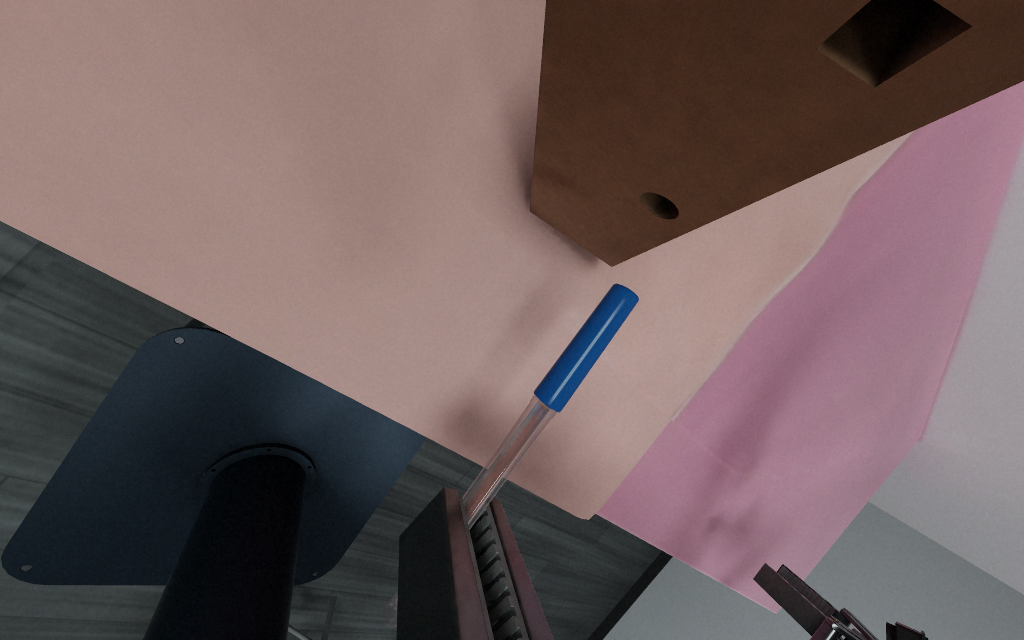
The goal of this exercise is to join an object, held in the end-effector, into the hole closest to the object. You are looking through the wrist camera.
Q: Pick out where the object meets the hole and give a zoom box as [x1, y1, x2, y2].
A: [570, 130, 820, 380]
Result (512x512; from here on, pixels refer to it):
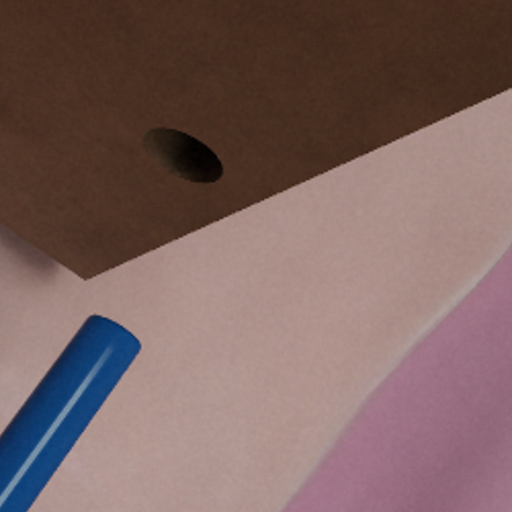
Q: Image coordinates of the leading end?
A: [117, 329]
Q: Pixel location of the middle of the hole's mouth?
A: [181, 156]
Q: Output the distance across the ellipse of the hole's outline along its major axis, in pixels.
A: 88
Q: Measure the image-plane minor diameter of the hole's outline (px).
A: 42
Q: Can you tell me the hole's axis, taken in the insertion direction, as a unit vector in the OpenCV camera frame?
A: [0.56, -0.83, -0.05]
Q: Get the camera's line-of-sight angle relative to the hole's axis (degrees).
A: 64
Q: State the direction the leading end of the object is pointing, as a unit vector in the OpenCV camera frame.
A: [0.58, -0.82, -0.04]
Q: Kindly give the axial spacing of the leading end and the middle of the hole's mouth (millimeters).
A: 22.2
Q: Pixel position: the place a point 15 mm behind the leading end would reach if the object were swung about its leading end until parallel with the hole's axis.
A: [57, 414]
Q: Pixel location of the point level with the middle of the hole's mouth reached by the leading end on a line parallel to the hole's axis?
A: [207, 199]
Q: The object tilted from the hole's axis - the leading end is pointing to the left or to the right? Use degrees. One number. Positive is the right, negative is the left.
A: 1
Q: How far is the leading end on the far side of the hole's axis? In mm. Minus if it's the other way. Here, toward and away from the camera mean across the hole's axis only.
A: 7.4
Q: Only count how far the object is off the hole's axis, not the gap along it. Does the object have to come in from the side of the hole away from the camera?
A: Yes
